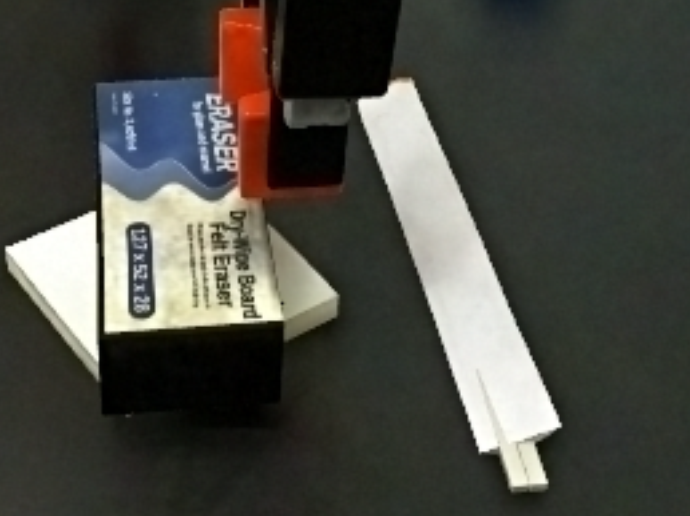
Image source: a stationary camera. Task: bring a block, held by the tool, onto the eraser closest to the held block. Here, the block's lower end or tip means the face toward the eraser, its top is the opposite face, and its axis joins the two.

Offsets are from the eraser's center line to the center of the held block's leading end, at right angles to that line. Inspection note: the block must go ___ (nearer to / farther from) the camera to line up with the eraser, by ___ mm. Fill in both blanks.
Nearer to, 2 mm

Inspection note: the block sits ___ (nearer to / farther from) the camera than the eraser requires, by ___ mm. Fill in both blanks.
Farther from, 2 mm

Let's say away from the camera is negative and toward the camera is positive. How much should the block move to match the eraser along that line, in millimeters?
+2 mm

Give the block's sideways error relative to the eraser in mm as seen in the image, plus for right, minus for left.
+30 mm

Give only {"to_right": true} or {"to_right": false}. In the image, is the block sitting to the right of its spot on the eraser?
{"to_right": true}

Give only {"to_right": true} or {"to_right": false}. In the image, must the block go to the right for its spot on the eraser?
{"to_right": false}
